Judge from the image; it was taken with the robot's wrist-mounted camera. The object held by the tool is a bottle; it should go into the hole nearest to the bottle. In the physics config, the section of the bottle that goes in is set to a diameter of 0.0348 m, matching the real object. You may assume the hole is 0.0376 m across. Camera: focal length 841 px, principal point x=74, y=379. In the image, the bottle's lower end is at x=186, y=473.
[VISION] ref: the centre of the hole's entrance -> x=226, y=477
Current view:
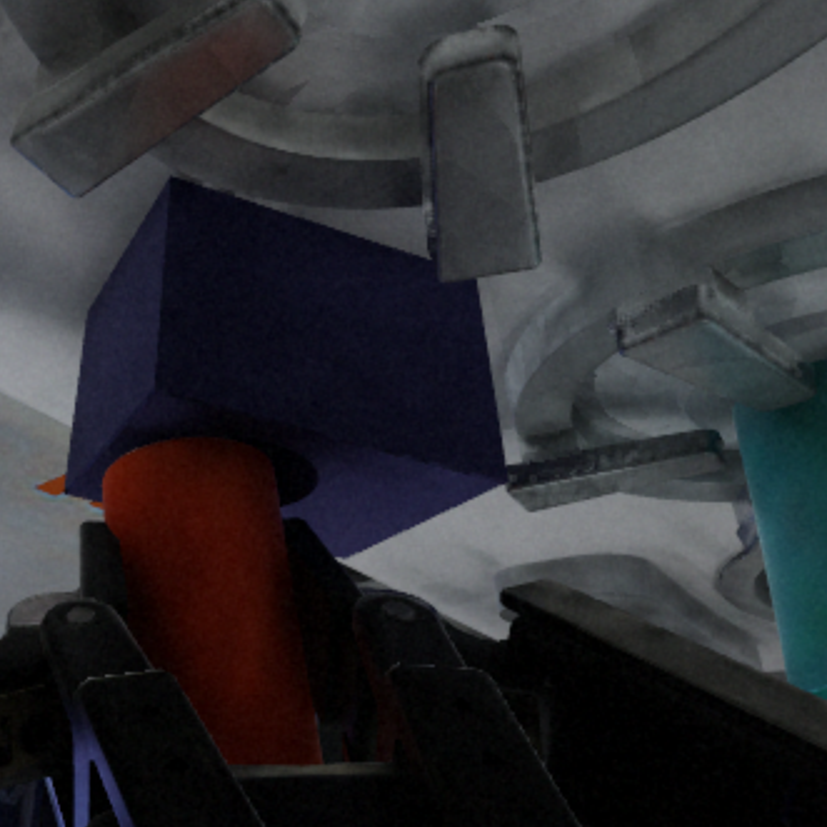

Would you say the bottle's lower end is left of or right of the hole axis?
left
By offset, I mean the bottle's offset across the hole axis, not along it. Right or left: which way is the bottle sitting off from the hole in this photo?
left
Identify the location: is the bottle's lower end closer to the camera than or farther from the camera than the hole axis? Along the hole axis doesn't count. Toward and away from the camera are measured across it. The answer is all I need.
closer
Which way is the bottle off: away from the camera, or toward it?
toward
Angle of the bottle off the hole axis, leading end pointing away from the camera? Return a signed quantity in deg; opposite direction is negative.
1
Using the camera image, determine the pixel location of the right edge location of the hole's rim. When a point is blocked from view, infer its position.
x=318, y=483
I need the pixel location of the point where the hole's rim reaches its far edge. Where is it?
x=223, y=511
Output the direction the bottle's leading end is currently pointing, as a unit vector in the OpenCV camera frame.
[-0.03, -0.85, 0.53]
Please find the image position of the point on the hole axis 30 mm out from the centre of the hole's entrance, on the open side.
x=222, y=620
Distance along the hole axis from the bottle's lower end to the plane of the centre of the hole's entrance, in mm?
2.5 mm
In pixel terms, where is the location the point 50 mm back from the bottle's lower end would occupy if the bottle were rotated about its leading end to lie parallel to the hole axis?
x=172, y=735
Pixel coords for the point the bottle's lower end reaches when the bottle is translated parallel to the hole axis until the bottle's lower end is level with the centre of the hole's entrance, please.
x=187, y=462
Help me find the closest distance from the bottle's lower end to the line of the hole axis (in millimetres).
10.4 mm
